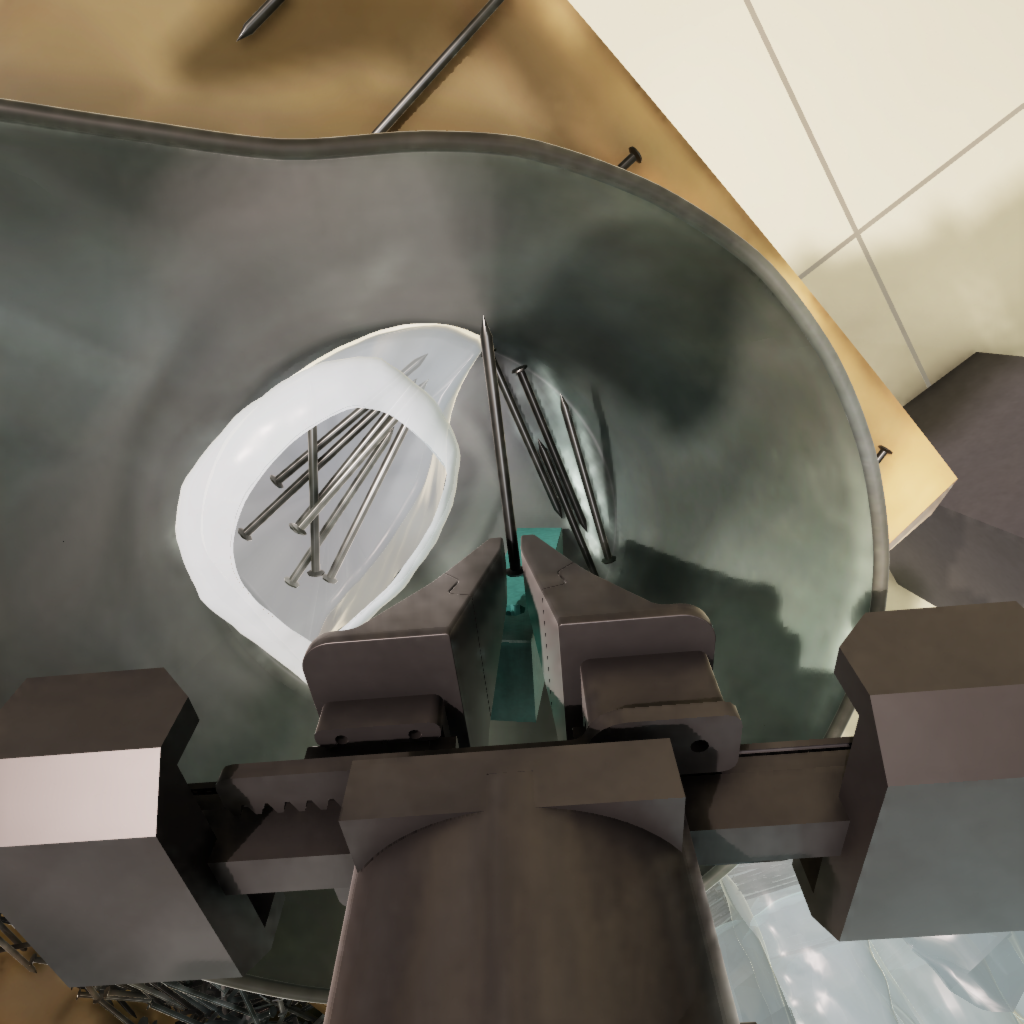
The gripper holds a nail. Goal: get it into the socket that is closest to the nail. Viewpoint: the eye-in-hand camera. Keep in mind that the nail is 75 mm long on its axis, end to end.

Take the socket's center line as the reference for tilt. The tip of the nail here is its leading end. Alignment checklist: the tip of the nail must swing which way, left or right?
left
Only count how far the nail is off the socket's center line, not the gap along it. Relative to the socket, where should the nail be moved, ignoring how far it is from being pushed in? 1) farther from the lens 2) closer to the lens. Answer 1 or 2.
1
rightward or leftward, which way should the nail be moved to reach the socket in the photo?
leftward
